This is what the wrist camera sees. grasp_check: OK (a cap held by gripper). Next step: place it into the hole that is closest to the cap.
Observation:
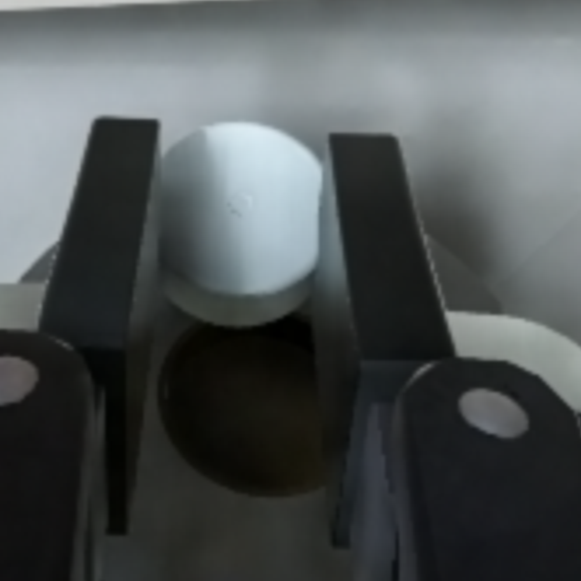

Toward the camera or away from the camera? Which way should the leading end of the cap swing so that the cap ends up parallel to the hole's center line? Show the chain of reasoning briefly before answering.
Leading end at (236, 240)
10 mm back along its center line: (240, 203)
If it were straight, that would be at (245, 184)
The difference has a component of 17.4 px toward the camera
At about 6.85 px/mm, that's 17.4 / 6.85 = 2.5 mm
Its tail end leans asin(2.5 / 10) = 14° that way, so its leading end points away from the camera
Final answer: Toward

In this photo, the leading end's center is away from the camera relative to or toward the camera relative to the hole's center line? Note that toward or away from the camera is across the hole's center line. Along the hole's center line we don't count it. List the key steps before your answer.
Leading end at (236, 240), hole at (265, 394)
Gap along the axis ≈ 14.5 mm
Pushed straight in, it lands at (226, 308)
Its miss has a component of 77.2 px away from the camera
Scale that way ≈ 6.7 px/mm
Offset = 77.2 / 6.7 = 11.5 mm
Final answer: Away
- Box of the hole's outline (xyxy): [166, 311, 364, 488]
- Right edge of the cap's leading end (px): (327, 257)
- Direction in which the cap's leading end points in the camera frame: [0.00, 0.39, 0.92]
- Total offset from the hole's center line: 13.4 mm
